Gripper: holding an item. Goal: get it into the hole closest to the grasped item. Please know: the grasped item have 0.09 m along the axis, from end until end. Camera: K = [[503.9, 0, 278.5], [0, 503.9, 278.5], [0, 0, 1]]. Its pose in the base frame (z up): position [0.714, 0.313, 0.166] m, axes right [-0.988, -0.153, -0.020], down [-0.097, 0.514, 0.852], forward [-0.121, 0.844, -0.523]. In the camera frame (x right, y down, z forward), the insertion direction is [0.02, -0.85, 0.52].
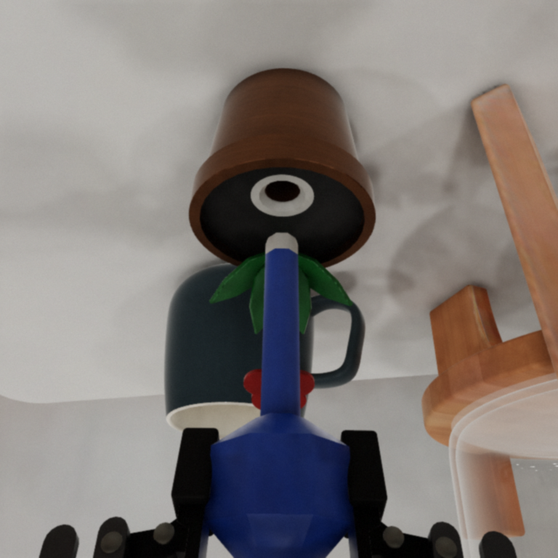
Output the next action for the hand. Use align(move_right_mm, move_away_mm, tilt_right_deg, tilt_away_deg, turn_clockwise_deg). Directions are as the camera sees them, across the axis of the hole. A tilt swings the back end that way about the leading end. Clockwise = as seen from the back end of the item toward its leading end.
align(-0.1, 5.0, -1, 3, 0)

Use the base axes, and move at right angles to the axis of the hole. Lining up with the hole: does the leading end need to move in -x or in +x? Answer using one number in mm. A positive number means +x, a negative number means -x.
-0.6

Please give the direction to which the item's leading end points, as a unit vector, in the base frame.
[0.00, 0.05, -1.00]

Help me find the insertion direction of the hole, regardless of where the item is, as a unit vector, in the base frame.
[0.00, 0.00, -1.00]

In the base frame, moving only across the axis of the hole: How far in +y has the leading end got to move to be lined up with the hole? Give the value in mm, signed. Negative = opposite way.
+4.9
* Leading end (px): (281, 240)
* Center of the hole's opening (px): (282, 196)
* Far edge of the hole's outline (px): (282, 210)
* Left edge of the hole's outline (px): (260, 196)
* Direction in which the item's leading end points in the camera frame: [0.01, -0.82, 0.57]
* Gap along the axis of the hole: 22.4 mm
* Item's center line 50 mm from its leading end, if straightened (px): (278, 394)
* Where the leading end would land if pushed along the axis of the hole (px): (282, 187)
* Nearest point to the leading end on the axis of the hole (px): (281, 249)
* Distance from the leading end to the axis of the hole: 5.0 mm
